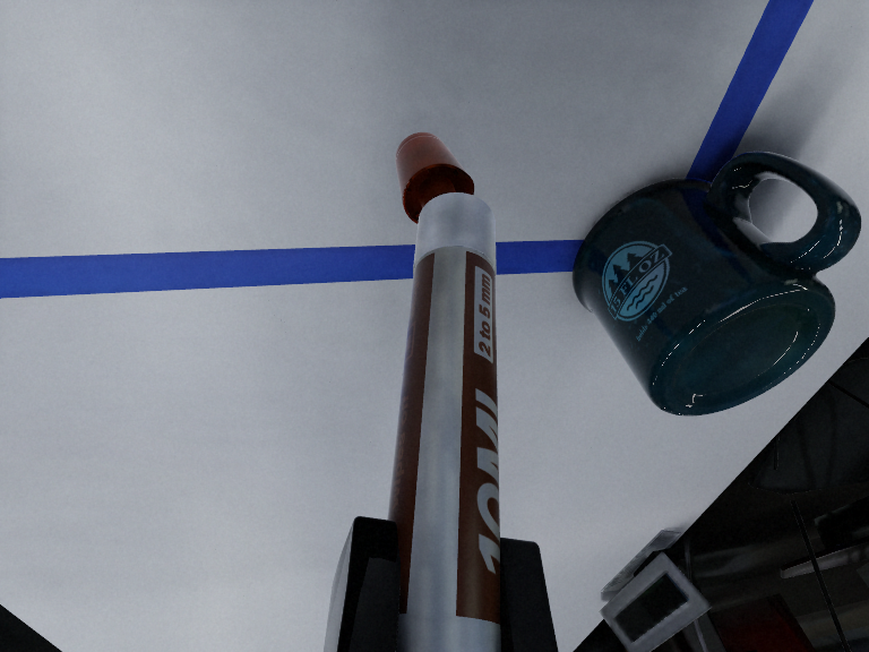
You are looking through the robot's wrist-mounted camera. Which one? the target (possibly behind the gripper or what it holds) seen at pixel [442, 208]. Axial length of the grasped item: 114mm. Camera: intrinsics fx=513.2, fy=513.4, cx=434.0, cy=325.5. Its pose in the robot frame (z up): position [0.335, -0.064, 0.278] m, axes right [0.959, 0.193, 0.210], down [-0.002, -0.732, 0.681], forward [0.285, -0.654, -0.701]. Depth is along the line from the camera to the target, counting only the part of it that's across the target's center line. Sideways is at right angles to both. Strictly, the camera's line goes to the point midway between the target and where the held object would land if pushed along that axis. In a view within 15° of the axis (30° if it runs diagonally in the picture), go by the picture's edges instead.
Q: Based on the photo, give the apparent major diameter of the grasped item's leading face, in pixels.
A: 77

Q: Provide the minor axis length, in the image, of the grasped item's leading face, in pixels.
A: 58

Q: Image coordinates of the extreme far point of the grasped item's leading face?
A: (468, 248)

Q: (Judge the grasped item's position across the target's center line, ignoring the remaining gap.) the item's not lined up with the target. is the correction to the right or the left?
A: to the left

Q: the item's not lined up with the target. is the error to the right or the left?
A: to the right

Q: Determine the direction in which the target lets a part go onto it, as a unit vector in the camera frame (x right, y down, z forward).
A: [-0.21, -0.68, 0.70]

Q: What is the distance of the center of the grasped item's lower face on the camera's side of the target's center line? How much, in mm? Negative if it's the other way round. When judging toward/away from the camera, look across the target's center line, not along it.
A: 1.4

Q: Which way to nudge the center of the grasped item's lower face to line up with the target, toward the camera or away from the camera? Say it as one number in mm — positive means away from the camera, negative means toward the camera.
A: 1.4

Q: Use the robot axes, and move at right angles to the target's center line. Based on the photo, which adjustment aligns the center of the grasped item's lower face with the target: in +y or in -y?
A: -y

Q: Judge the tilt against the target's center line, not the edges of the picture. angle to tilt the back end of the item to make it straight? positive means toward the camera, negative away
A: +3°

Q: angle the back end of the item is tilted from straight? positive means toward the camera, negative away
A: -3°

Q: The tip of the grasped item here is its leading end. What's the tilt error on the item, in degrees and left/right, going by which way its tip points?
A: 18° right

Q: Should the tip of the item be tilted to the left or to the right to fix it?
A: The tip should be tilted to the left.

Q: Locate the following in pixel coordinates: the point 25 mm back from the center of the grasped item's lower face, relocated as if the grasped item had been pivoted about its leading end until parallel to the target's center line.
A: (487, 290)

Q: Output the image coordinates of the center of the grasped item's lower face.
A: (456, 222)

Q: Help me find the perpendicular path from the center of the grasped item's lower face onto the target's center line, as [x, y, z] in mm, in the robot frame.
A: [-0.7, -2.1, 0.0]

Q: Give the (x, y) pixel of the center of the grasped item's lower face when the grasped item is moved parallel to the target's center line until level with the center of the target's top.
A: (447, 201)

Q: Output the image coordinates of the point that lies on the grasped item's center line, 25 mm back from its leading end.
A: (452, 306)

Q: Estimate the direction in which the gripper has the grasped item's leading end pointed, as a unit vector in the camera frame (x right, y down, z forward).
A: [0.06, -0.80, 0.59]

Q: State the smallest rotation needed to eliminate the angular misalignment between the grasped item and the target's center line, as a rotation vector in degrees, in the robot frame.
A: [-12, 13, 0]
